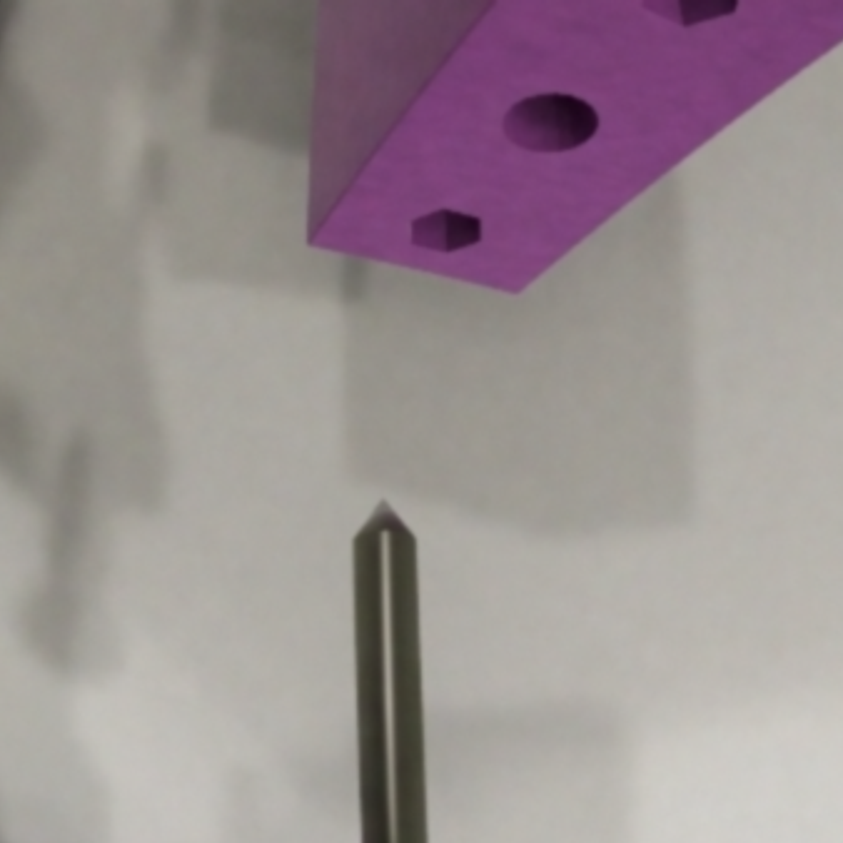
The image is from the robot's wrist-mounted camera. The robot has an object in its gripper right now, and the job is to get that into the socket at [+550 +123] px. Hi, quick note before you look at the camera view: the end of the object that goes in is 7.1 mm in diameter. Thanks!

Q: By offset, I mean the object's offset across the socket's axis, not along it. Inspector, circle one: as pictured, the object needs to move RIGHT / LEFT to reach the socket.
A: Right

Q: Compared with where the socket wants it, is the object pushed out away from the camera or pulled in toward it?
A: Pulled in
